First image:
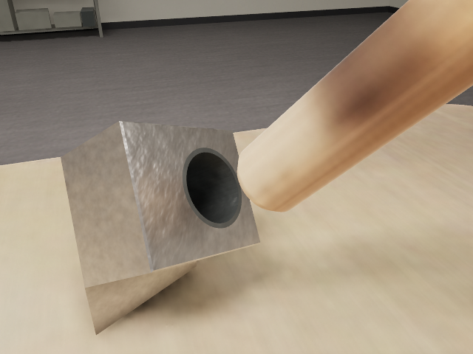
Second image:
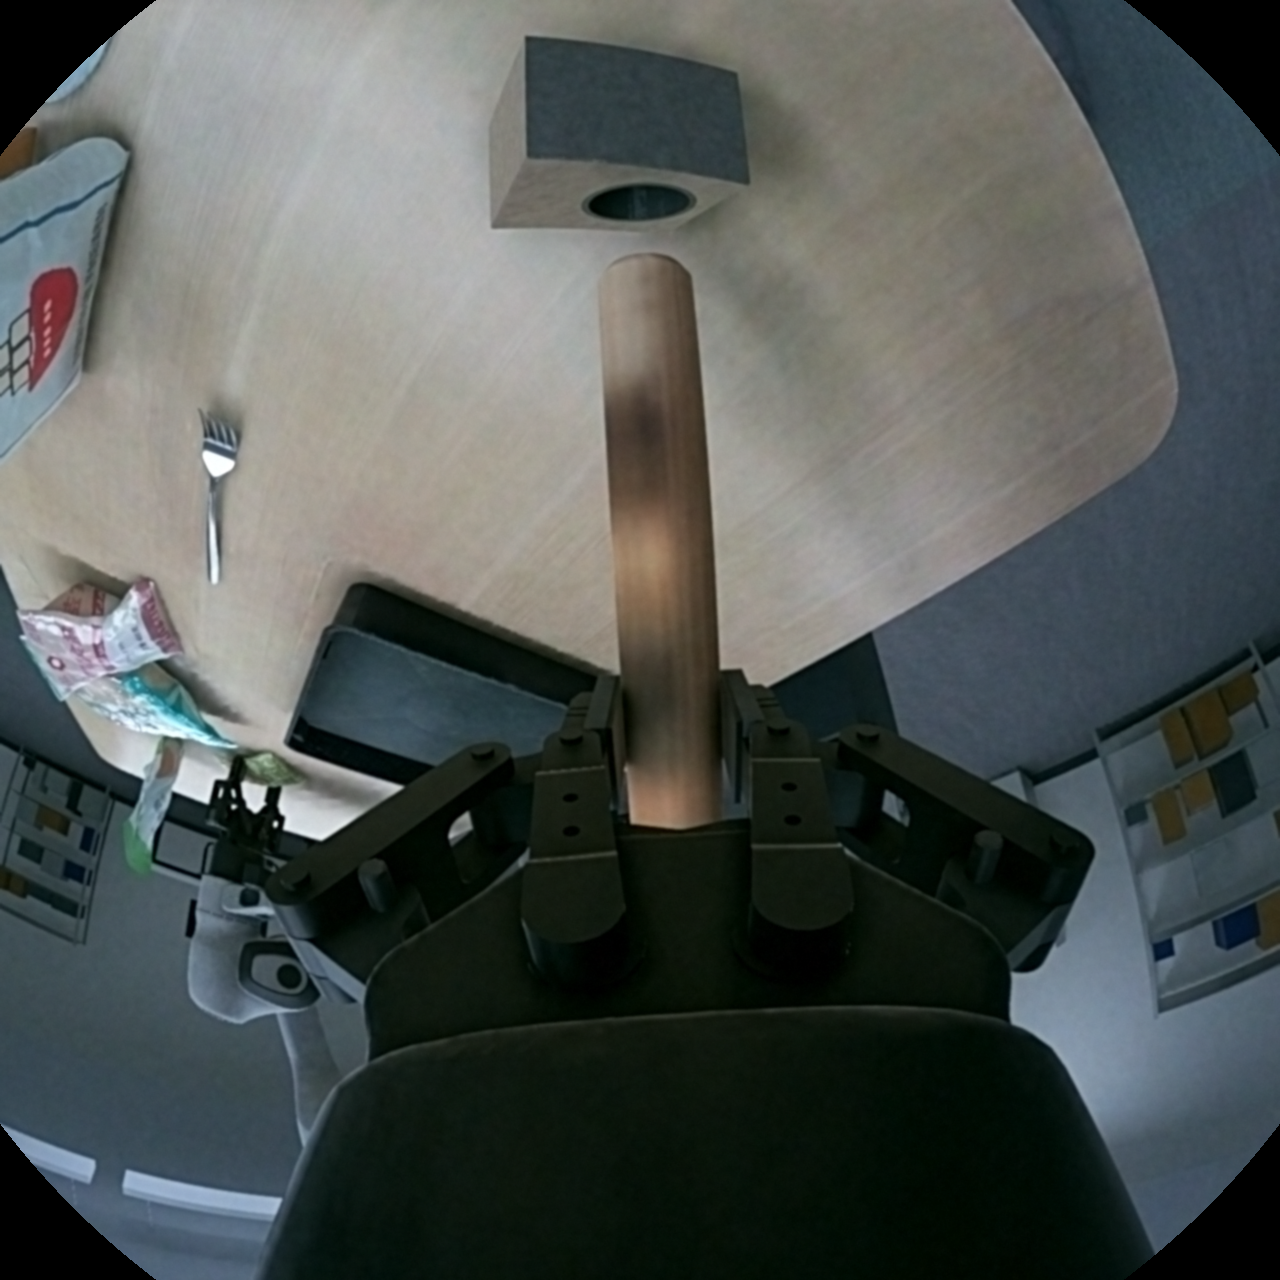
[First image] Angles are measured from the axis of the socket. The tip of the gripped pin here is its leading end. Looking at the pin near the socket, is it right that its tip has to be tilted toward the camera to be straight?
Yes
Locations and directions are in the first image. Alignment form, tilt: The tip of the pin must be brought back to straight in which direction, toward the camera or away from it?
The tip must be brought back 3° toward the camera.
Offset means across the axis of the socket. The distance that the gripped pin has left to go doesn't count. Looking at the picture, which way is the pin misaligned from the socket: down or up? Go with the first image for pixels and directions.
Down
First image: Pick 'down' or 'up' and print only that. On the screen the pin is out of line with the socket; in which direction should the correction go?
up
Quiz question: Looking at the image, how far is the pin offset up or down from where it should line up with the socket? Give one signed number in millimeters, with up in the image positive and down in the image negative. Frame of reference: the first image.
-4.8 mm
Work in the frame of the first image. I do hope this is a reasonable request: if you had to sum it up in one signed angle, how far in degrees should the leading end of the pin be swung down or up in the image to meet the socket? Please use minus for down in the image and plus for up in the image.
+15°
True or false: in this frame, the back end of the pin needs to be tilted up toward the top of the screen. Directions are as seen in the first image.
False
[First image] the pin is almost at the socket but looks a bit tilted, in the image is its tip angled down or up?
its tip is angled down.
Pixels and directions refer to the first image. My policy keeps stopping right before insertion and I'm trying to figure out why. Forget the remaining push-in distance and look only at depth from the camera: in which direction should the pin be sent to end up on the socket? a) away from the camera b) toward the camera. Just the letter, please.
b
